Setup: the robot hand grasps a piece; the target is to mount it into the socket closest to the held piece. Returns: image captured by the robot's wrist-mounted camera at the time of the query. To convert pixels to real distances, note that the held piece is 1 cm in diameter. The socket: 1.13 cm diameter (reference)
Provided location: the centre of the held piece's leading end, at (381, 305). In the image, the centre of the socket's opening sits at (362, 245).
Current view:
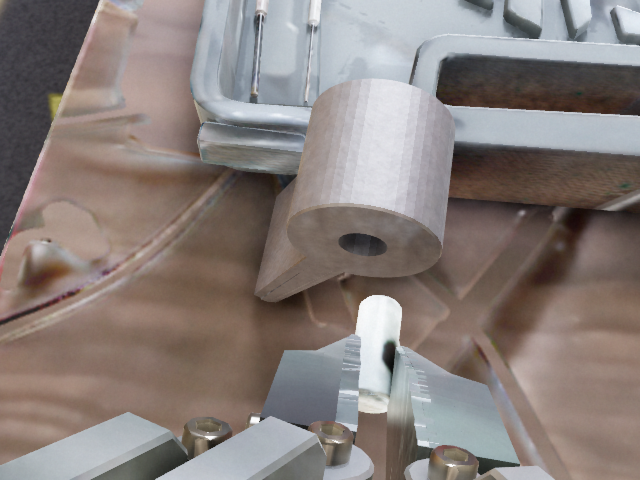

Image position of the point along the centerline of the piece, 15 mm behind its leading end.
(372, 368)

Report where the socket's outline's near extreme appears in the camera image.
(363, 233)

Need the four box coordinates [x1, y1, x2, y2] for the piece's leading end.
[360, 293, 402, 316]

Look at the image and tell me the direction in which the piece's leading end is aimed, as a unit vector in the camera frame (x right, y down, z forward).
[0.16, -0.78, 0.60]

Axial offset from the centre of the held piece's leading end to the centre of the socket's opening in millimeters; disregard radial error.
16.3 mm

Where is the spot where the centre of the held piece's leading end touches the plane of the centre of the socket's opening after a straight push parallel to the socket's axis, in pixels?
(391, 236)

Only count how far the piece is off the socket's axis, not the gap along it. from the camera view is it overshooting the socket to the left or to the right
to the right

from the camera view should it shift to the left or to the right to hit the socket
to the left

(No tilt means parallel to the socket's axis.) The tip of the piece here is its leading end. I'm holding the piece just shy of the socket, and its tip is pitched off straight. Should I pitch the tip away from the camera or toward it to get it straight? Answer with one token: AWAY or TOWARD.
TOWARD

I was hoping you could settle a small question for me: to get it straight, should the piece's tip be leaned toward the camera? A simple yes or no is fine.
Yes

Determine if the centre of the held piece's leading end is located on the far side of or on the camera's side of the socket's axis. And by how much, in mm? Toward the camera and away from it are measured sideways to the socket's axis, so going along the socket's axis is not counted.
6.4 mm to the camera's side
